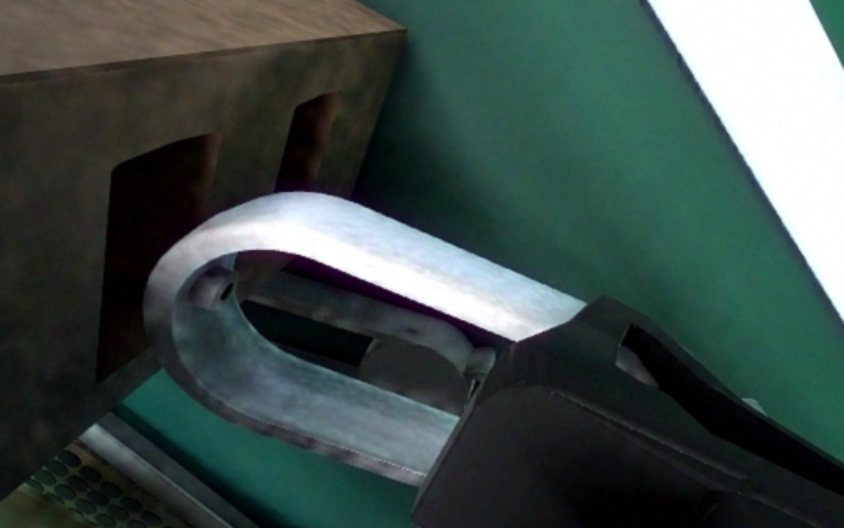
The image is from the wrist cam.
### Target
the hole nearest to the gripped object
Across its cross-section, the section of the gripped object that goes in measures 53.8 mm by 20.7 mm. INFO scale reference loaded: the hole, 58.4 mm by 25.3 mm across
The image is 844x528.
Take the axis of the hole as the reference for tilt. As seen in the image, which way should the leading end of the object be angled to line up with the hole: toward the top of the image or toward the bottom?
top
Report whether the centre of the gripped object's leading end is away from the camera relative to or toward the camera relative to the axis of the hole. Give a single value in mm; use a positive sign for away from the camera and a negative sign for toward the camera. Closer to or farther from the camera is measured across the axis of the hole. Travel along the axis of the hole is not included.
-1.9
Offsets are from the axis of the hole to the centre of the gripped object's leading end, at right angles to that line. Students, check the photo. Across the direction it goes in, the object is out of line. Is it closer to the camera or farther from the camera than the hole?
Closer
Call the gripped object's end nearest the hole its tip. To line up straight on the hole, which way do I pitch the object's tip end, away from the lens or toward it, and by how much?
Away from the lens, 4°
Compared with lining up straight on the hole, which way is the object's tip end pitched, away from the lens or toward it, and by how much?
Toward the lens, 4°
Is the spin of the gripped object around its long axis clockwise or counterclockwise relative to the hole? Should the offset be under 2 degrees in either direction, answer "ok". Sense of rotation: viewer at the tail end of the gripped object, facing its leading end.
clockwise
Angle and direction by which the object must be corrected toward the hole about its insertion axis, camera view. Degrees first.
6° counterclockwise
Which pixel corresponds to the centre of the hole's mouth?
(158,258)
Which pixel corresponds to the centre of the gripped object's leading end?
(173,266)
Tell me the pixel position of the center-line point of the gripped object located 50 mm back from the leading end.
(397,352)
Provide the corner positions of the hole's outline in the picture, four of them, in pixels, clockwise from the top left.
(112,161), (223,125), (187,318), (94,389)
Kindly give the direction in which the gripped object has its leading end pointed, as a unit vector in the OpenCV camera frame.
[-0.89, -0.41, -0.18]
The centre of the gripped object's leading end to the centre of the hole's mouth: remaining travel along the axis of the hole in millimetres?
4.4 mm
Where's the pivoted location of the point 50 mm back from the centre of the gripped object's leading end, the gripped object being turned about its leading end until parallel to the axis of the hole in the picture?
(390,366)
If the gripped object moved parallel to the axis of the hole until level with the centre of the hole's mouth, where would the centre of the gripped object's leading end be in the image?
(153,257)
